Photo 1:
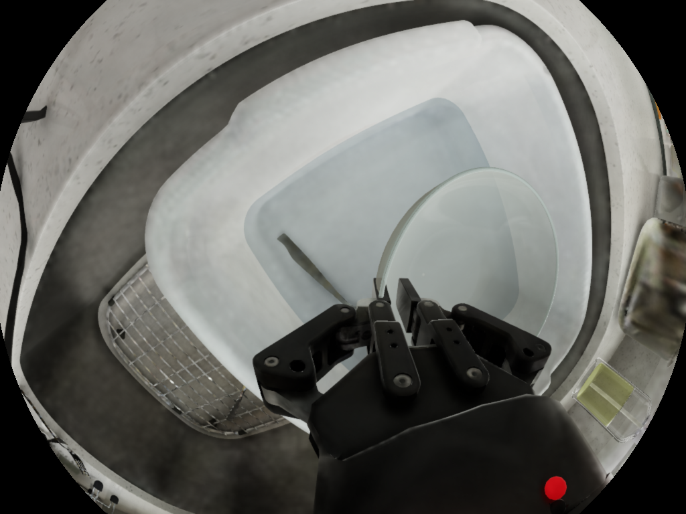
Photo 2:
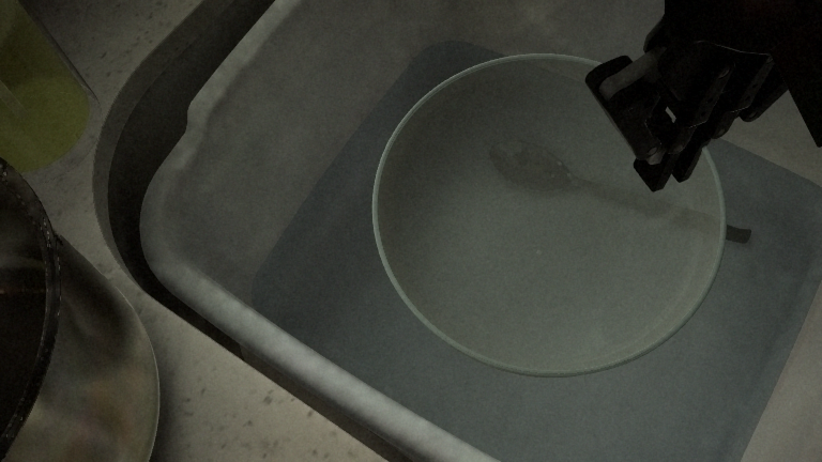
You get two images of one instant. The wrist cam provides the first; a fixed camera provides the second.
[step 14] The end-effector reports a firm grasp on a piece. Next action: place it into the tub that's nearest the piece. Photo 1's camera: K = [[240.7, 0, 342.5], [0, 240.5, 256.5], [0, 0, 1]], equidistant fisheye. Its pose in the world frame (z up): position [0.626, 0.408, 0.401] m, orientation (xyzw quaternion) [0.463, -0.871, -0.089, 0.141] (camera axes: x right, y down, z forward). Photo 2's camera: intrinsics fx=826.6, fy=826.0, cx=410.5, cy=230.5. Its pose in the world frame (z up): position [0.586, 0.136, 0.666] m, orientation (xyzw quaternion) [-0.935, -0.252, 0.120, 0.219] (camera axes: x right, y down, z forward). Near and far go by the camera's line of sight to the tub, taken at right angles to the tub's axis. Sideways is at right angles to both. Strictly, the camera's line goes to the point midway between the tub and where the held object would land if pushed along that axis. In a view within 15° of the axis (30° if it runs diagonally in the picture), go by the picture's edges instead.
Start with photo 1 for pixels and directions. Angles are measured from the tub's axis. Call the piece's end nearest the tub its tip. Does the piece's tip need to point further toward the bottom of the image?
No

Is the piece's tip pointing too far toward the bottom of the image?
Yes

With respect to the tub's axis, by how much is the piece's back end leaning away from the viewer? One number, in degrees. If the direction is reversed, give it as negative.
-4

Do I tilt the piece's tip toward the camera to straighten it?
Yes.

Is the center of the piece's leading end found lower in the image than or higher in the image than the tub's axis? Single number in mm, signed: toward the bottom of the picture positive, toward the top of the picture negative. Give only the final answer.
-13

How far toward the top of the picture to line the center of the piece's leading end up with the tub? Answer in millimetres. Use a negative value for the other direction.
-13
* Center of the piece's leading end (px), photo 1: (448, 276)
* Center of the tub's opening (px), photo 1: (429, 277)
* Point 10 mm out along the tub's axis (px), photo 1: (433, 280)
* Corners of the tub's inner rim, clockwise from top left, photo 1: (219, 225), (456, 83), (529, 302), (385, 410)
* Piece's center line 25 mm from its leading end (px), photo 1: (463, 282)
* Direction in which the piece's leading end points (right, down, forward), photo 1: [-0.15, -0.17, 0.97]
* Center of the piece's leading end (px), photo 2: (535, 247)
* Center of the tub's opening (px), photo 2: (536, 247)
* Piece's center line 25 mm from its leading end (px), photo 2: (539, 231)
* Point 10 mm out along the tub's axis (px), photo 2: (537, 240)
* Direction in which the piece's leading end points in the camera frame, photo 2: [0.05, 0.38, 0.93]
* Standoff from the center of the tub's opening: 25 mm
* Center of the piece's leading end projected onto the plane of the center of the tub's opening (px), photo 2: (534, 265)
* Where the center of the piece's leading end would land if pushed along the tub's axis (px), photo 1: (436, 267)

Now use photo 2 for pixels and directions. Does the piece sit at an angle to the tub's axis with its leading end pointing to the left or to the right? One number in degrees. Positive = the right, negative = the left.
-4

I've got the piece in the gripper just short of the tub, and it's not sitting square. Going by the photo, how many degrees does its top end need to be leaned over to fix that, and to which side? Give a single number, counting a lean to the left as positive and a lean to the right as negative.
4°
